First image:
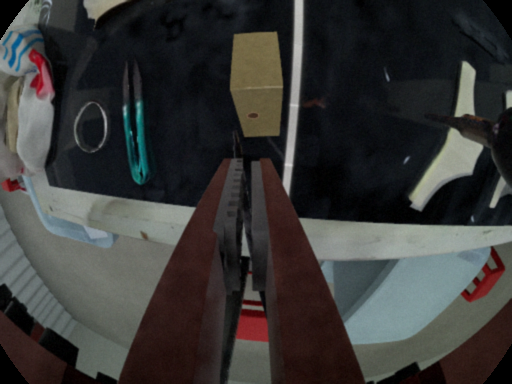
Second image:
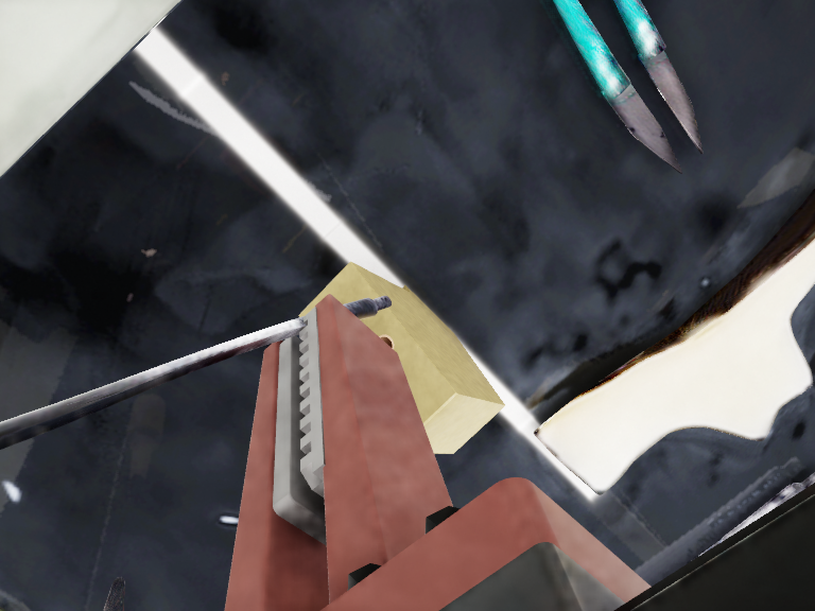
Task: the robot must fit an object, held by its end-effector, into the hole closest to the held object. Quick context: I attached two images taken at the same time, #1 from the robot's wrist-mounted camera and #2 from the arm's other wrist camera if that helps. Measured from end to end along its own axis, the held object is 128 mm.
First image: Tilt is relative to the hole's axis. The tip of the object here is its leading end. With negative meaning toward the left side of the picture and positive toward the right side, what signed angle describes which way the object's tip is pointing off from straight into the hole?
-9°
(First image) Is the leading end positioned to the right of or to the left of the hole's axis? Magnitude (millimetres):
left, 9 mm
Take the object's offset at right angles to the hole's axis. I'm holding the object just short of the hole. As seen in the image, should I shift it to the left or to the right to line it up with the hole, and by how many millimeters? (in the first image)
To the right, 9 mm
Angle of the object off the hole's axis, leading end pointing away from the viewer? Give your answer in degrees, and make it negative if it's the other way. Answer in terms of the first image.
19
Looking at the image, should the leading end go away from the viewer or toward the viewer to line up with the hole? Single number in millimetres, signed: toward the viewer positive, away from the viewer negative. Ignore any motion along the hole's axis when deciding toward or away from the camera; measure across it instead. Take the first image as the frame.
6
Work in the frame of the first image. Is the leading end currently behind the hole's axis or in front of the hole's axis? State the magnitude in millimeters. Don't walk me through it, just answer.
behind, 6 mm
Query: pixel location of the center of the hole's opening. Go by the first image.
x=253, y=115
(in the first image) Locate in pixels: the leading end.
x=234, y=131
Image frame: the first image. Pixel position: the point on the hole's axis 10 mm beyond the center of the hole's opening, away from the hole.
x=253, y=134
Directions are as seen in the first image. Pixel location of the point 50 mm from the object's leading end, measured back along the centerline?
x=252, y=230
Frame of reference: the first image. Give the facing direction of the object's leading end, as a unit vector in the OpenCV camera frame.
[-0.18, -0.87, 0.46]
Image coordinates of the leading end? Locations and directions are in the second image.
x=387, y=301
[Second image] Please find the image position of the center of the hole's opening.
x=383, y=347
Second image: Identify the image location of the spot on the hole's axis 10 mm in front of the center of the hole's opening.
x=362, y=341
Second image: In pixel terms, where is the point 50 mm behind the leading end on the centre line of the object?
x=266, y=342
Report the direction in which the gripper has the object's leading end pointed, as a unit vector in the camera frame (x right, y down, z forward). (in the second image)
[0.37, -0.14, 0.92]
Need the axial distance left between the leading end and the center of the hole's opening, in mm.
5 mm
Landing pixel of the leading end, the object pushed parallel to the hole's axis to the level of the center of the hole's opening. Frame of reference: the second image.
x=397, y=305
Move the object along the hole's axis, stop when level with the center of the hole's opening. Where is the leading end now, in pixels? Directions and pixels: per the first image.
x=235, y=121
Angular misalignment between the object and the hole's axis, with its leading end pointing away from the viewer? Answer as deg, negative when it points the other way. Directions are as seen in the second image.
11
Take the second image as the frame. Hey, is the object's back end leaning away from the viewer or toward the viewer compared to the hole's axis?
toward
